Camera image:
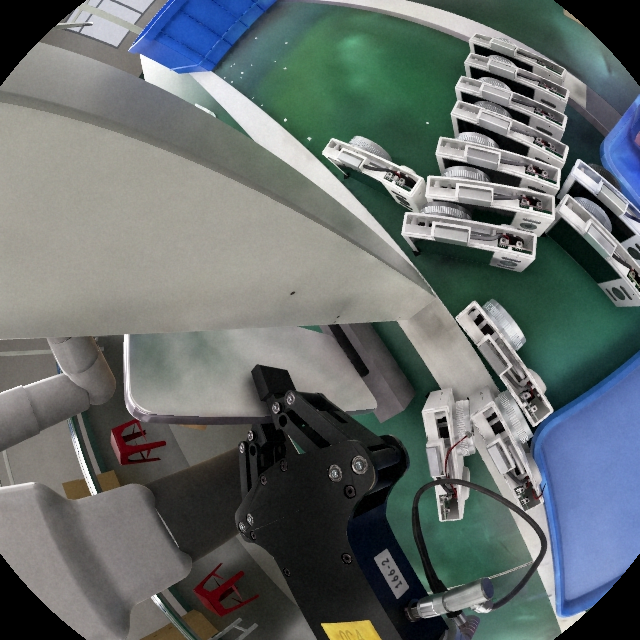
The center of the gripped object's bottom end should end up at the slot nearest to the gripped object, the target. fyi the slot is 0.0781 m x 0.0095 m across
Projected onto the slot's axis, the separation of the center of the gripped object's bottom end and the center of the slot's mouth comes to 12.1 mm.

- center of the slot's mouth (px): (341, 338)
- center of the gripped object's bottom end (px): (352, 372)
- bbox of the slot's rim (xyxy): [315, 299, 370, 378]
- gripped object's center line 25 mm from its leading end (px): (334, 370)
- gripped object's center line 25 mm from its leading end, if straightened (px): (339, 378)
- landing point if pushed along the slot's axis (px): (358, 369)

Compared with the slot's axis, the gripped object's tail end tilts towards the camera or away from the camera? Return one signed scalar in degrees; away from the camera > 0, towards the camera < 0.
8

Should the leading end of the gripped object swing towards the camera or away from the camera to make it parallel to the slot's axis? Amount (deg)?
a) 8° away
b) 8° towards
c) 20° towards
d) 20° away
a

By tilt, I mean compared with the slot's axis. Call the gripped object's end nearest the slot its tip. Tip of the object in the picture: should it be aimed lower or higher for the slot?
higher

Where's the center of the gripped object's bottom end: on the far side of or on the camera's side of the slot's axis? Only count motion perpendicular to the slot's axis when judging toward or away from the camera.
camera's side

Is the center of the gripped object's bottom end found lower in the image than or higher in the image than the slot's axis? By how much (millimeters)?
31 mm lower

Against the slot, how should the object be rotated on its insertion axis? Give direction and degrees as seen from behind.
Clockwise 9°

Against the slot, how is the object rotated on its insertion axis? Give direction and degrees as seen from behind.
Anticlockwise 9°
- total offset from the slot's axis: 31 mm
